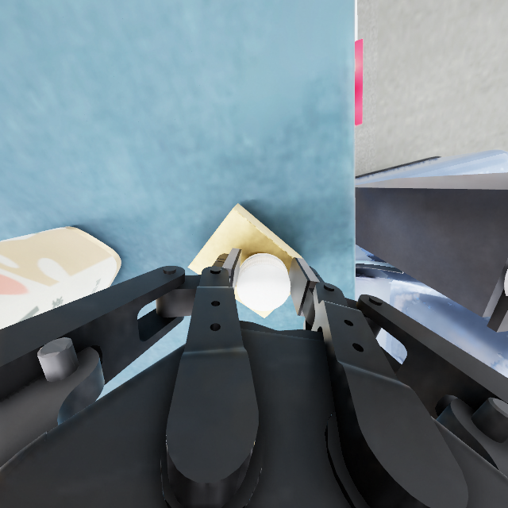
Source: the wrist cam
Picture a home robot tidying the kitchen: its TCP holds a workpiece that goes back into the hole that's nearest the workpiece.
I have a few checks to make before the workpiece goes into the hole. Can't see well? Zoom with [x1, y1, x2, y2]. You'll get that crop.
[190, 200, 320, 330]
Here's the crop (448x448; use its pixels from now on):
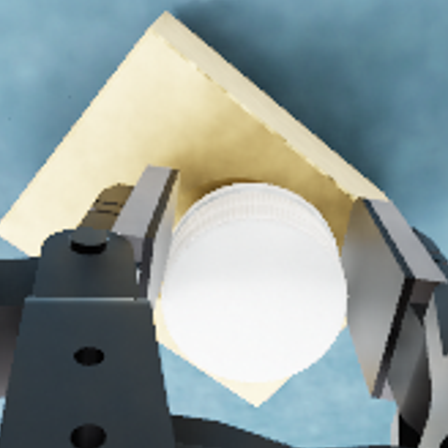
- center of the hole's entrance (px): [236, 262]
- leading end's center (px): [251, 263]
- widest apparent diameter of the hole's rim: 180 px
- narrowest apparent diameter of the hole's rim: 158 px
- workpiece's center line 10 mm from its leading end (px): [253, 284]
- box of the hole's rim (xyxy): [146, 178, 326, 337]
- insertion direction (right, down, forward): [0.00, -0.37, 0.93]
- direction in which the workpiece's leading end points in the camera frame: [0.02, -0.29, 0.96]
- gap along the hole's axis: 3 mm
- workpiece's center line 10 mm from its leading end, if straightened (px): [254, 287]
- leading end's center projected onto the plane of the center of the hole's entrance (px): [251, 256]
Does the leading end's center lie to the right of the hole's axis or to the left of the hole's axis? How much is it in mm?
right, 3 mm
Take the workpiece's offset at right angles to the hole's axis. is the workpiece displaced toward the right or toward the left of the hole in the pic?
toward the right
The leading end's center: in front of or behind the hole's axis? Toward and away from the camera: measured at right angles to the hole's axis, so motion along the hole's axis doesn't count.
in front
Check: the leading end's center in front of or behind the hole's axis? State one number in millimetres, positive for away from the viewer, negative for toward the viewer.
-1
